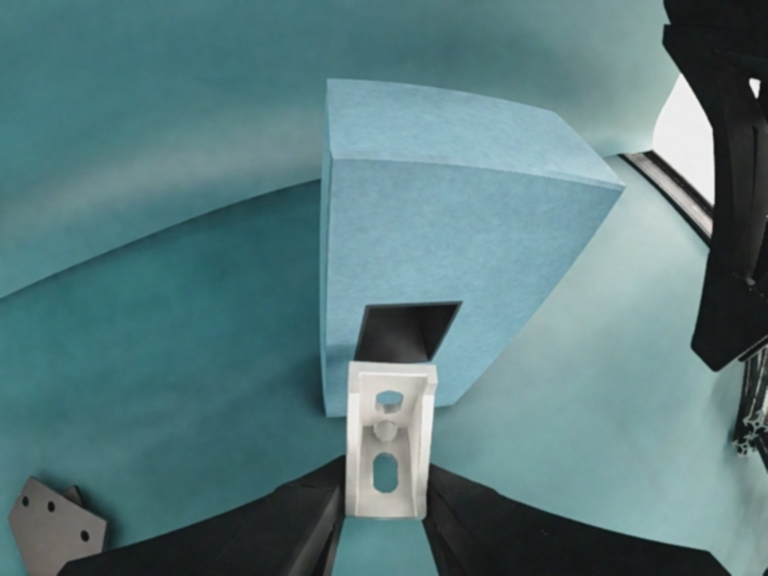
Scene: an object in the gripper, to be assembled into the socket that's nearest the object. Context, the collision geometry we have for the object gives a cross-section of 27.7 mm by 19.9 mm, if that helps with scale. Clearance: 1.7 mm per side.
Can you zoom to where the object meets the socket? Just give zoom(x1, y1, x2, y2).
zoom(200, 236, 540, 576)
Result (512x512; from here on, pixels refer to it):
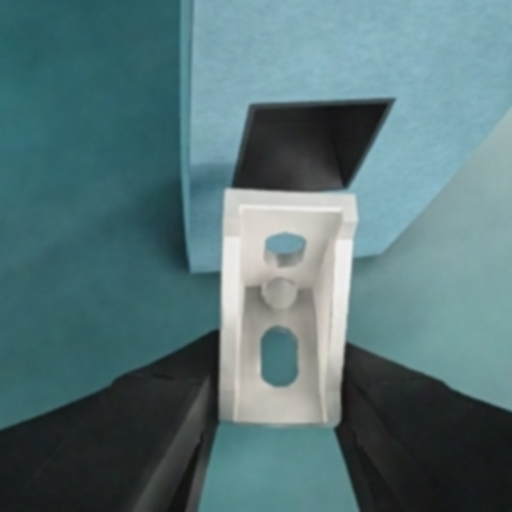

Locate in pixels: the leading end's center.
(283, 242)

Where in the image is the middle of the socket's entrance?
(305, 154)

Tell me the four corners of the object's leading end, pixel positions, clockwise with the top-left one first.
(220, 188), (359, 192), (331, 281), (223, 278)

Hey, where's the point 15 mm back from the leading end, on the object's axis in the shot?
(283, 327)

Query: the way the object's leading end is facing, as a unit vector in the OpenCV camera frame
[0.00, -0.65, 0.76]

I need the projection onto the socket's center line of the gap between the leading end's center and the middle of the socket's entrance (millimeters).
16

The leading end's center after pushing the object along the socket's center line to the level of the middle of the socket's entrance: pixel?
(269, 156)

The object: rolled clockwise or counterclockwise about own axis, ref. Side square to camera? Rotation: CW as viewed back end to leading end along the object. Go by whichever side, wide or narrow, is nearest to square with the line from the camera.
Clockwise

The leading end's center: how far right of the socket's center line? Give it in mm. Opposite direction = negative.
-6

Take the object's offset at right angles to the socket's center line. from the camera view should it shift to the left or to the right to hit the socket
to the right

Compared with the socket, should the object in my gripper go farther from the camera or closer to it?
It should go farther from the camera.

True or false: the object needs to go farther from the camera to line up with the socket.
True

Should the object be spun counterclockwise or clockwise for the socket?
Clockwise

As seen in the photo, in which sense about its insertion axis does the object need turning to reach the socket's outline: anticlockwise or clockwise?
clockwise

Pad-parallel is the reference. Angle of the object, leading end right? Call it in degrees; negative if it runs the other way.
0

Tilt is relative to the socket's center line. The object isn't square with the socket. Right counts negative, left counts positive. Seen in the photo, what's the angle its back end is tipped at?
7°

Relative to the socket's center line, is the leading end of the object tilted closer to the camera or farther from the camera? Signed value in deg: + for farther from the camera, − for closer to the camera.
13

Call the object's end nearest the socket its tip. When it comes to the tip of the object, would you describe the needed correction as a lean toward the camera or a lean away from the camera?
Toward

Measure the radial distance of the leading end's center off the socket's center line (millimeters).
7
